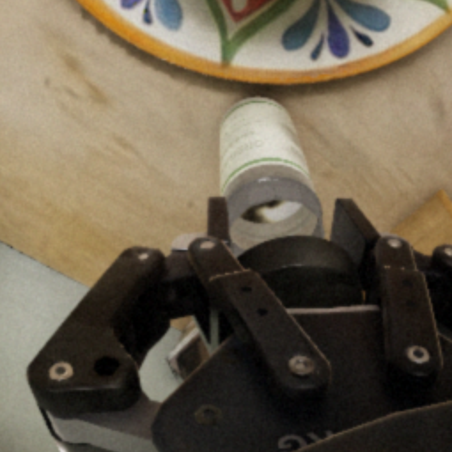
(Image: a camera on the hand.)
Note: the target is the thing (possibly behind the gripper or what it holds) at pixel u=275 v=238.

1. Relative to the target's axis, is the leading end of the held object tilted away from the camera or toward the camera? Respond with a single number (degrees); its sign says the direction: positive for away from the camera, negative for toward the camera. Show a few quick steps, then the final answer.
If it were straight, the held object would be seen about 48° from end-on
It's seen about 50° from end-on
Its tail end leans 50 - 48 = 2° away from the camera, so its leading end points toward the camera
Answer: -2
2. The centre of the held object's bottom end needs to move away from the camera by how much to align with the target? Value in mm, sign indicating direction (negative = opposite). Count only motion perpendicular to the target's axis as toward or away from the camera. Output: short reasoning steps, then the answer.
Leading end at (289, 284), target at (275, 238)
Gap along the axis ≈ 32.2 mm
Pushed straight on, it lands at (278, 229)
Its miss has a component of 8.4 px toward the camera
Scale that way ≈ 1.74 px/mm
Offset = 8.4 / 1.74 = 4.8 mm
Answer: 4.8
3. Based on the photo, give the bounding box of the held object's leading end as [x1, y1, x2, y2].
[222, 234, 355, 324]
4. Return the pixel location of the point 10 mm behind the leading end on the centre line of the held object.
(293, 305)
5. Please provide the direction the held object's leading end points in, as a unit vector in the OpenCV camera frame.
[-0.06, -0.68, 0.73]
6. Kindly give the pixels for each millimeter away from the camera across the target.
1.7
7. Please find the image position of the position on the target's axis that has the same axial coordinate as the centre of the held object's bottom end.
(285, 294)
